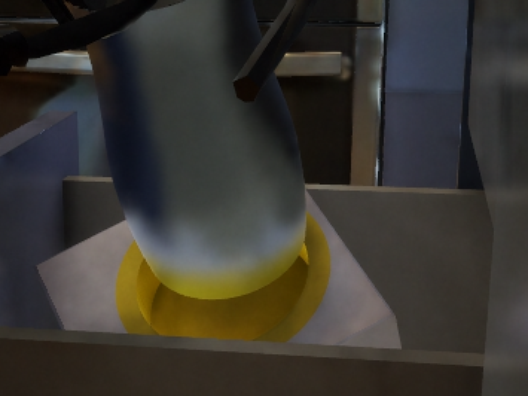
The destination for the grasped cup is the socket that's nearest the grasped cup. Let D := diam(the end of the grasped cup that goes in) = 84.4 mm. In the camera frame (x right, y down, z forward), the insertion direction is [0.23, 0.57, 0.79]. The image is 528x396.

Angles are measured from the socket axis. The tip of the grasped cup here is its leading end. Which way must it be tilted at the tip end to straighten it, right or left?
right

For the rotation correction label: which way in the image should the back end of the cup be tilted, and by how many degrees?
Left, 4°

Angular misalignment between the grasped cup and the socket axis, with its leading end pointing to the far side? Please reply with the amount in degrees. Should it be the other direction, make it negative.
-6

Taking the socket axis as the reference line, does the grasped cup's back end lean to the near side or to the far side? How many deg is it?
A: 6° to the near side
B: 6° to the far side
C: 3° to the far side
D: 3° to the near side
B

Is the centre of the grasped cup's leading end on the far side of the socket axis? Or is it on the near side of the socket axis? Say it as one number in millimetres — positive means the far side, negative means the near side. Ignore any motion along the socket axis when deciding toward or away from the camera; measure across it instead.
13.7

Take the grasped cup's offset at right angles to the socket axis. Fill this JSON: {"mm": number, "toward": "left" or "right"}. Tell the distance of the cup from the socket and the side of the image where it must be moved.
{"mm": 8.0, "toward": "left"}
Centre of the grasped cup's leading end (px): (225, 239)
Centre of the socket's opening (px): (221, 273)
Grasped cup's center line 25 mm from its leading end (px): (216, 202)
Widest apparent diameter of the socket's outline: 176 px
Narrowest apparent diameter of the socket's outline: 138 px
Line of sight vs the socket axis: 38°
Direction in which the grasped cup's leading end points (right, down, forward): [0.19, 0.67, 0.72]
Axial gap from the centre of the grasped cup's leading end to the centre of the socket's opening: 6.4 mm
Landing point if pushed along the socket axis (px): (228, 247)
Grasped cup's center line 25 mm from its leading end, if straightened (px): (214, 207)
